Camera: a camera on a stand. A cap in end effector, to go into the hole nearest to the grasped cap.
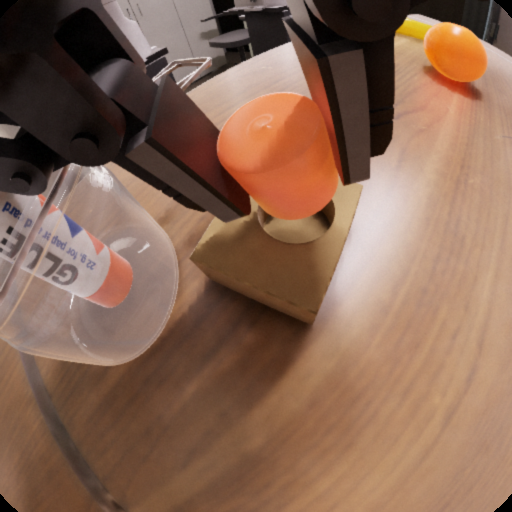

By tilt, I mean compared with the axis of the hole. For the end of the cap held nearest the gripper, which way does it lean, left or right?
left
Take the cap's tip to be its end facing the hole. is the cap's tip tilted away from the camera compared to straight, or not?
yes
